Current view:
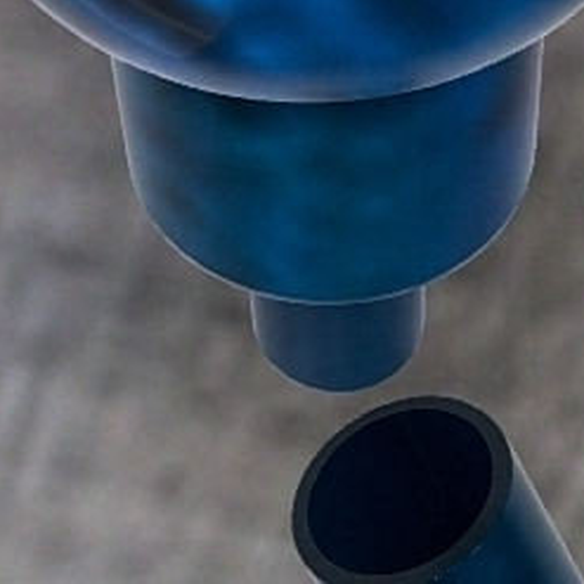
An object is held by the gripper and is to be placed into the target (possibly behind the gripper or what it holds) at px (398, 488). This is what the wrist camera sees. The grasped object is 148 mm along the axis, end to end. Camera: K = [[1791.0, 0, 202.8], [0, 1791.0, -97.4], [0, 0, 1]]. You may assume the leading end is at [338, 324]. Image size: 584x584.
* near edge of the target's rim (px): [437, 557]
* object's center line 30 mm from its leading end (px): [324, 41]
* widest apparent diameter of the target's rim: 200 px
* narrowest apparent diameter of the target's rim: 149 px
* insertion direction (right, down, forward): [0.43, 0.78, 0.45]
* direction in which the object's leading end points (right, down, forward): [0.08, 0.74, 0.67]
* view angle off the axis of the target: 44.7°
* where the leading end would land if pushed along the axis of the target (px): [418, 461]

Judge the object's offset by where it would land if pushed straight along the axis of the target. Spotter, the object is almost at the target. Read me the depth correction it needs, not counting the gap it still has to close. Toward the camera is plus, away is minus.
+1 mm

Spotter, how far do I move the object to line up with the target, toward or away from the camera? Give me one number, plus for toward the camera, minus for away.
+1 mm

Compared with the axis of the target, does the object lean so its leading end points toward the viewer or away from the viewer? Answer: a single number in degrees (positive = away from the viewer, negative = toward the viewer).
18.8

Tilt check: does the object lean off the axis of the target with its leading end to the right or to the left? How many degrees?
left, 15.3°

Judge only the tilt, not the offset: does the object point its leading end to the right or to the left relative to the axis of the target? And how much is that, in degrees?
left, 15.3°

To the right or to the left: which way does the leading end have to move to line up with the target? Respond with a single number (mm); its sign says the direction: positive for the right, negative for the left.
-2
